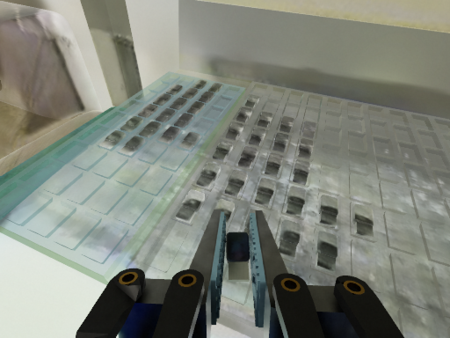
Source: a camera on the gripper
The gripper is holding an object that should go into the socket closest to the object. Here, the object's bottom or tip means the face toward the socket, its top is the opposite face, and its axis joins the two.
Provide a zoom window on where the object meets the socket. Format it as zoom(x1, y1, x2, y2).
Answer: zoom(150, 200, 270, 320)
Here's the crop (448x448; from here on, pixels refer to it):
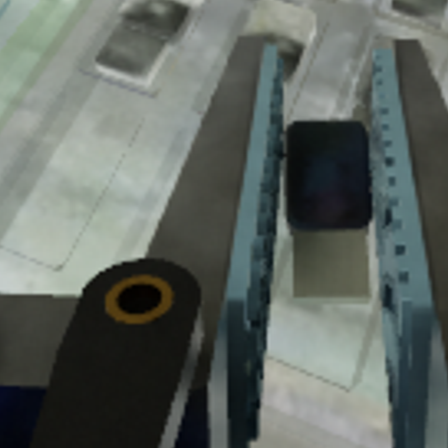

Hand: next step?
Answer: Tilt the object's top 3° right and 7° farther from the camera, pivoting on its bottom. Roll it 20° clockwise, as seen from its top. Move the object 2.5 mm right and 3.4 mm closer to the camera. Then guide it straight in.

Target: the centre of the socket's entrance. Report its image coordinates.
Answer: (332, 272)

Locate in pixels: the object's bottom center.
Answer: (328, 215)

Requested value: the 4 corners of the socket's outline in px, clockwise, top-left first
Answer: (311, 169), (409, 205), (357, 394), (244, 348)

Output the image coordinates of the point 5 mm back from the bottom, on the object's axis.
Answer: (328, 204)

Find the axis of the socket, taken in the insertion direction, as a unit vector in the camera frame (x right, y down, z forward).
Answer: [-0.04, 0.72, 0.70]

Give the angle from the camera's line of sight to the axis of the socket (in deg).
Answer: 23°

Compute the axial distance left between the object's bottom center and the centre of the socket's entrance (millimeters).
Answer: 14.1 mm

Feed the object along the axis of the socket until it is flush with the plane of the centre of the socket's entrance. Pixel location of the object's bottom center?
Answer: (322, 250)

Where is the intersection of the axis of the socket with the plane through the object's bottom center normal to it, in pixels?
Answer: (339, 237)

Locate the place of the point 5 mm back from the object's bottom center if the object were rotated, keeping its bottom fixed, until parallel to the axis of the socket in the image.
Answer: (330, 201)
